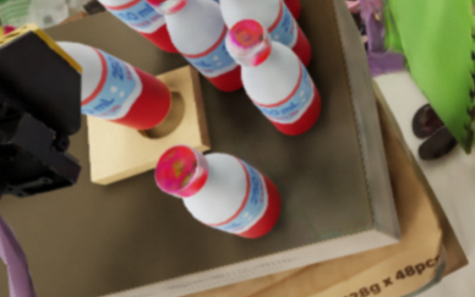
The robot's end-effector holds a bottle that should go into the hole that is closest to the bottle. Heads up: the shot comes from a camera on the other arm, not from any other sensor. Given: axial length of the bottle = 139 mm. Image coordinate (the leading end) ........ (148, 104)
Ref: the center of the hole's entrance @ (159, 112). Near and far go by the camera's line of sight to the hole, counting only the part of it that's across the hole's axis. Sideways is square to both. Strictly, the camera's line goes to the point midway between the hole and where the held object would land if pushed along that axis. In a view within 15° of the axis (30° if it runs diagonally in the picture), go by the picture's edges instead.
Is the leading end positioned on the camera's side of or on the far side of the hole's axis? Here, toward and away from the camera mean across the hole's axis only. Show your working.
Leading end at (148, 104), hole at (159, 112)
Gap along the axis ≈ 4.4 mm
Pushed straight in, it lands at (151, 105)
Its miss has a component of 10.1 px away from the camera
Scale that way ≈ 0.98 px/mm
Offset = 10.1 / 0.98 = 10.3 mm
Final answer: far side
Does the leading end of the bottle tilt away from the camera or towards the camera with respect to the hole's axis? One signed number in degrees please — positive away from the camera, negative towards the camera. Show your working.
If it were straight, the bottle would be seen about 39° from end-on
It's seen about 37° from end-on
Its rear end leans 39 - 37 = 2° towards the camera, so its leading end points away from the camera
Final answer: 2
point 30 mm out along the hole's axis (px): (137, 101)
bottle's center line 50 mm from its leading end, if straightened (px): (107, 83)
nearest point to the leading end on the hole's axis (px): (156, 110)
